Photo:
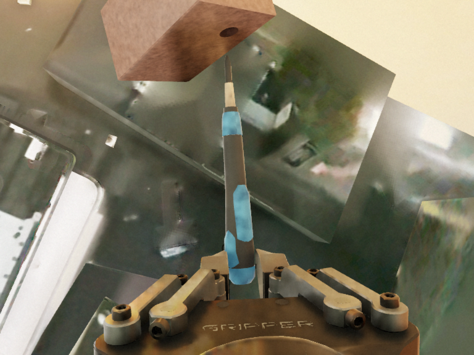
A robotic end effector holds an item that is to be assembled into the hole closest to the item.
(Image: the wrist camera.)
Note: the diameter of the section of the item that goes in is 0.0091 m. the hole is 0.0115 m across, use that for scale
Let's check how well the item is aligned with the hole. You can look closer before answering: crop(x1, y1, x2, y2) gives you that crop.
crop(170, 0, 300, 130)
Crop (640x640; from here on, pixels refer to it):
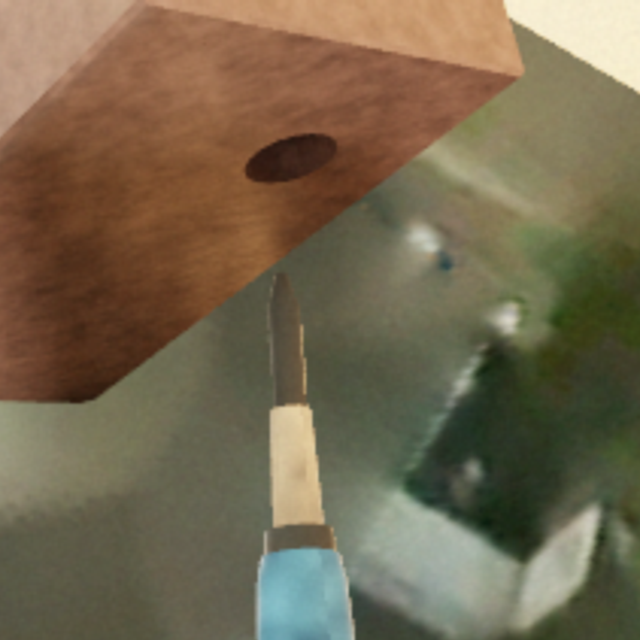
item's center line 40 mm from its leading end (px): (304, 617)
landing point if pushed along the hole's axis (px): (245, 144)
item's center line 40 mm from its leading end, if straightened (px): (373, 603)

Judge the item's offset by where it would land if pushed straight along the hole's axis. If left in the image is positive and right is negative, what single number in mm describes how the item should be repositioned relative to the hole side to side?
-4.7 mm

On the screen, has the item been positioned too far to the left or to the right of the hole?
It has been positioned too far to the left.

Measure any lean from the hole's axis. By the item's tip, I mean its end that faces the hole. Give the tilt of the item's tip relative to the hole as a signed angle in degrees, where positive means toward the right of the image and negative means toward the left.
+11.6°

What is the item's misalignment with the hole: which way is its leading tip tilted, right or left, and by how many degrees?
Right, 11.6 degrees
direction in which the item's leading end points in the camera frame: [-0.07, -1.00, 0.05]
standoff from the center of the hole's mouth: 16.2 mm
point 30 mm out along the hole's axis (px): (357, 394)
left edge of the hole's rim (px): (244, 173)

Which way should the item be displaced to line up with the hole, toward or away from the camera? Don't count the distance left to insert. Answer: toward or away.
away
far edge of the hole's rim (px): (296, 179)
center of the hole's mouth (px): (291, 159)
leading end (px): (281, 274)
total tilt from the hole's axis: 11.7°
